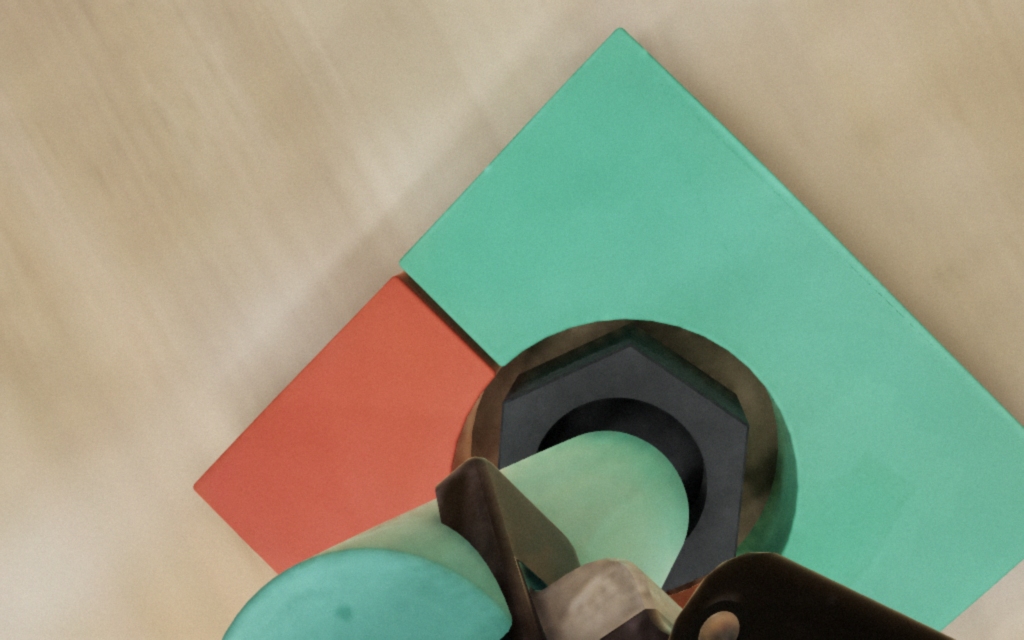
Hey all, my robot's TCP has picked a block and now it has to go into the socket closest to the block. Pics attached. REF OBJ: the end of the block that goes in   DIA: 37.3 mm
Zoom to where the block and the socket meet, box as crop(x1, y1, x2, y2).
crop(350, 230, 760, 640)
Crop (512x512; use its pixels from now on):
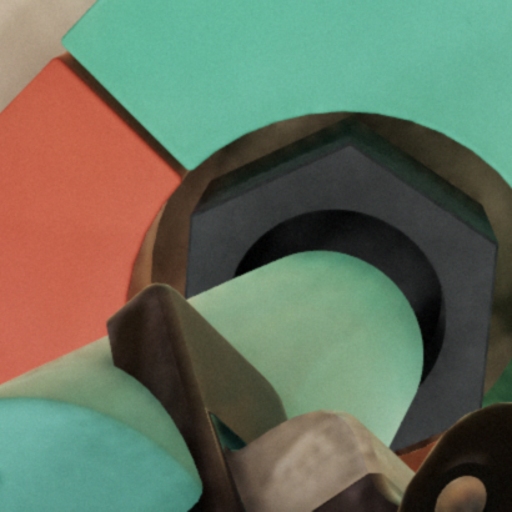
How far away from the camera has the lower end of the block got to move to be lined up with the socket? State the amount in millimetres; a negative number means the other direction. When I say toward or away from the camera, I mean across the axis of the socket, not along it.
-4.9
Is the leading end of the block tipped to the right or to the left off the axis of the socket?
right
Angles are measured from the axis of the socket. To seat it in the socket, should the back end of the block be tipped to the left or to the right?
right
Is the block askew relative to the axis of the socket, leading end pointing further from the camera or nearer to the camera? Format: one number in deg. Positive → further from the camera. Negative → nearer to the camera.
8
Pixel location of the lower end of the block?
[322, 349]
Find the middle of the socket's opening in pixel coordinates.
[335, 316]
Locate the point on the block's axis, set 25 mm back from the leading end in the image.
[299, 371]
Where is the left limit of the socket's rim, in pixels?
[226, 306]
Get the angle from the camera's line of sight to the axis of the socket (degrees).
16
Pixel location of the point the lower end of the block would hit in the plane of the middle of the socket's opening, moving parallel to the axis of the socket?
[323, 340]
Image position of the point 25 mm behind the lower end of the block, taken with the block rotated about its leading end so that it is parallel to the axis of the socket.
[318, 394]
